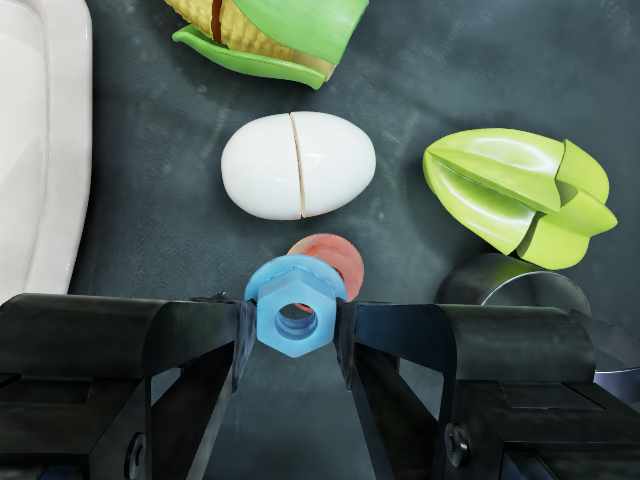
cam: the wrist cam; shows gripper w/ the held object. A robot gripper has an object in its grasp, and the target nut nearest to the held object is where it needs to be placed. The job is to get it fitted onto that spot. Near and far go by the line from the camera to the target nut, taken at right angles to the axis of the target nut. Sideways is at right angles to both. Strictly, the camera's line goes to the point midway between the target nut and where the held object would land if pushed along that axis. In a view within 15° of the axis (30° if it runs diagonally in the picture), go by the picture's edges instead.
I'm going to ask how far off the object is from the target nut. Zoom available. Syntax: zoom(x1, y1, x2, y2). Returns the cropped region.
zoom(190, 200, 430, 440)
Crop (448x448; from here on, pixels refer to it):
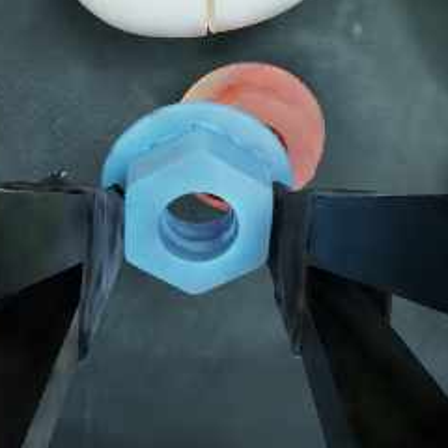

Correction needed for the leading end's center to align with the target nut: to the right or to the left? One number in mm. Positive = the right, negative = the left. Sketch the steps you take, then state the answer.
Leading end at (198, 187), target nut at (257, 155)
Gap along the axis ≈ 16.6 mm
Pushed straight on, it lands at (191, 159)
Its miss has a component of 62.8 px to the left
Scale that way ≈ 4.92 px/mm
Offset = 62.8 / 4.92 = 12.8 mm
Final answer: 12.8

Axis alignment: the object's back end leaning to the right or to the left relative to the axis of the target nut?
left

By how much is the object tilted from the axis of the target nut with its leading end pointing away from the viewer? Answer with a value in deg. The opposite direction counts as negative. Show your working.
Leading end at (198, 187)
10 mm back along its center line: (198, 217)
If it were straight, that would be at (203, 208)
The difference has a component of 7.0 px away from the viewer
At about 5.64 px/mm, that's 7.0 / 5.64 = 1.2 mm
Its back end leans asin(1.2 / 10) = 7° that way, so its leading end points toward the viewer
Final answer: -7
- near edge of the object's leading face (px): (162, 105)
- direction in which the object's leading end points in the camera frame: [-0.06, -0.35, 0.94]
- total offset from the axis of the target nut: 13.5 mm
